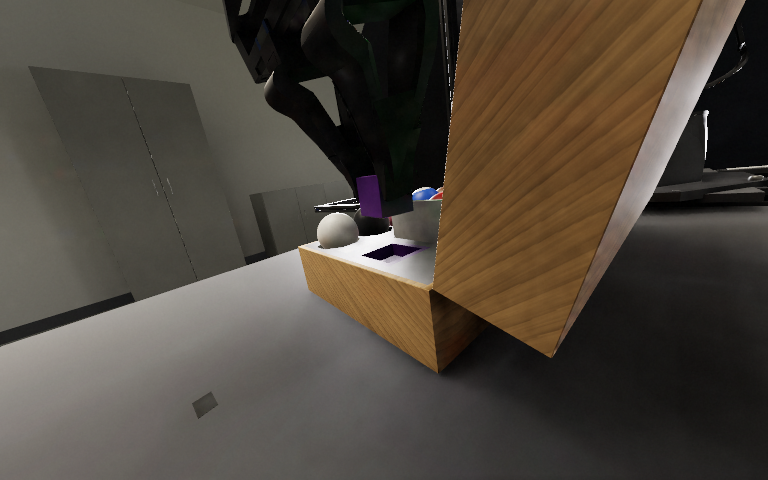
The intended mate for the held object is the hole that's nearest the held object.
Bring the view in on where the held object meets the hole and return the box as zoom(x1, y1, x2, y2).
zoom(340, 170, 450, 280)
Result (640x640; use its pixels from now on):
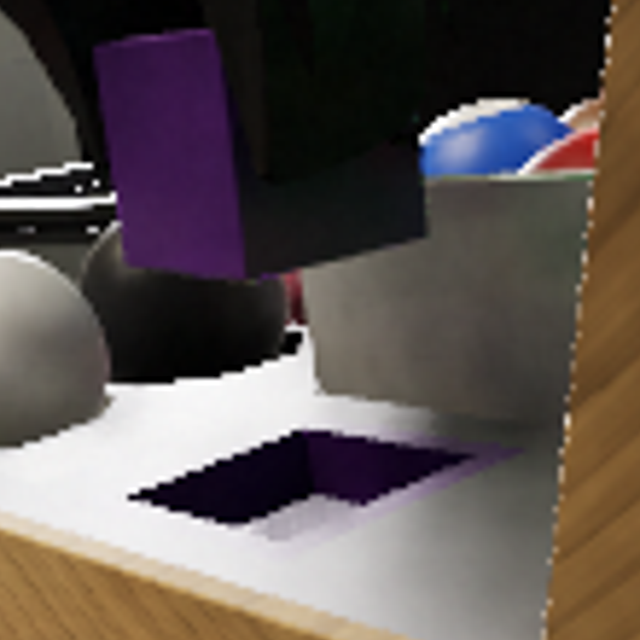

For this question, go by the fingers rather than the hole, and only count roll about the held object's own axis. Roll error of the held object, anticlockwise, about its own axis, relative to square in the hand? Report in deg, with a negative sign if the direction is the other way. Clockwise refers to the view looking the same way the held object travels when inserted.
-2

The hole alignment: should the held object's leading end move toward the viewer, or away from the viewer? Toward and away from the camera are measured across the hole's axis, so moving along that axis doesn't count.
Toward

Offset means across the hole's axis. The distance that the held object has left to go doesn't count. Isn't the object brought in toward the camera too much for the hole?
No

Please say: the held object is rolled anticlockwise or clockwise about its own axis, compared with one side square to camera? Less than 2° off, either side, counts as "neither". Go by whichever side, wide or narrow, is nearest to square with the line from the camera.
Anticlockwise
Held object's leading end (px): (274, 254)
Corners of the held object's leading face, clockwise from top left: (122, 269), (295, 230), (433, 239), (248, 284)
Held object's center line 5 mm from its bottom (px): (268, 203)
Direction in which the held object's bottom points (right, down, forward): [0.12, 0.96, 0.25]
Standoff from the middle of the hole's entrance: 21.2 mm
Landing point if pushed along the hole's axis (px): (305, 458)
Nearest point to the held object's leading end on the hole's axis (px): (262, 265)
